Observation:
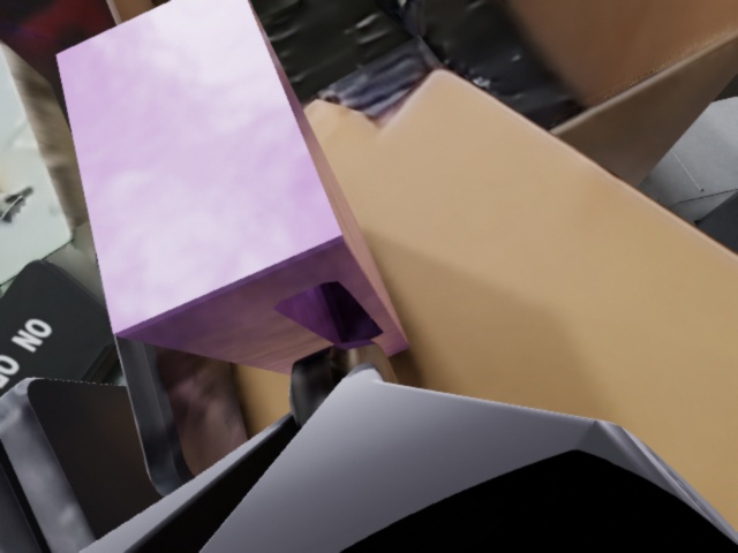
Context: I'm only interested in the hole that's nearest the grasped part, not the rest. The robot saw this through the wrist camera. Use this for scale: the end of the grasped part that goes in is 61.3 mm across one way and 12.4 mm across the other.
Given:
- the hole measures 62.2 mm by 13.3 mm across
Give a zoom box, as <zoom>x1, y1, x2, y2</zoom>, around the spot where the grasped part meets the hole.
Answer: <zoom>200, 220, 420, 440</zoom>
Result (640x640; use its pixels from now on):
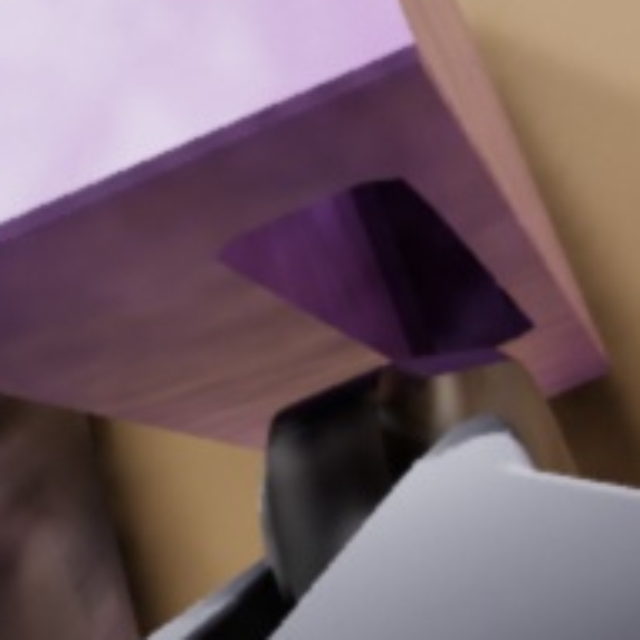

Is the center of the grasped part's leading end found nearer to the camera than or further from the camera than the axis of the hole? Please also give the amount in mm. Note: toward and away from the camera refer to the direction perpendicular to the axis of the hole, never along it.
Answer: further, 1.6 mm

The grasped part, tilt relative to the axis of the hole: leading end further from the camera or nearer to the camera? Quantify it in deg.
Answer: nearer, 9.1 deg

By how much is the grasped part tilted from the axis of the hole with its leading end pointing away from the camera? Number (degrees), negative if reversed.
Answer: -9.1

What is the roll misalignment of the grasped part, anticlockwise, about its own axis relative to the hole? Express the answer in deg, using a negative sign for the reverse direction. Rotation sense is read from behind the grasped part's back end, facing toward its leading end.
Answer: 3.7

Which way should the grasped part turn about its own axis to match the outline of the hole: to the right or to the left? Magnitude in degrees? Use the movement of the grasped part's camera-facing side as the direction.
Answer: right, 3.7 deg

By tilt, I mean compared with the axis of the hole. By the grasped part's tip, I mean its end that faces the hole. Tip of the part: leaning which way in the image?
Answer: Left
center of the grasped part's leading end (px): [404, 370]
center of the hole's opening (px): [413, 300]
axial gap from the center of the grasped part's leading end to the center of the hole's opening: 4.8 mm
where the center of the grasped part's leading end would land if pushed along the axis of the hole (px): [385, 316]
